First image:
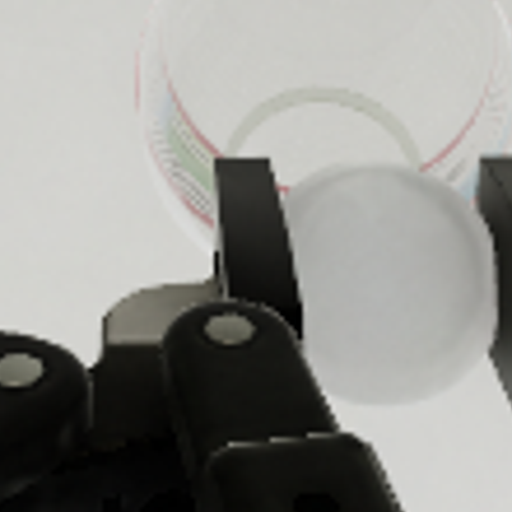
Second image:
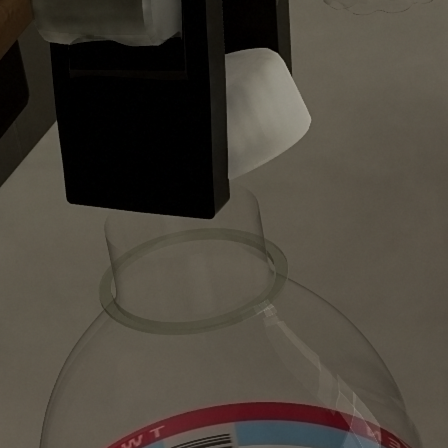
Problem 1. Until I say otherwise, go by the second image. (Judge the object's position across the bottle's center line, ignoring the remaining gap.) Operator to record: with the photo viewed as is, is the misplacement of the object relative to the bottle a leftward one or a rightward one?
Rightward
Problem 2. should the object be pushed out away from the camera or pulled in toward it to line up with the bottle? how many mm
pulled in toward the camera, 3.7 mm
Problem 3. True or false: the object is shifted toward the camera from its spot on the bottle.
False
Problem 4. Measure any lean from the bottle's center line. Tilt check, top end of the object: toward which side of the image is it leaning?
Left
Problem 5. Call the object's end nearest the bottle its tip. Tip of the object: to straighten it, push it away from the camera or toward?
Away
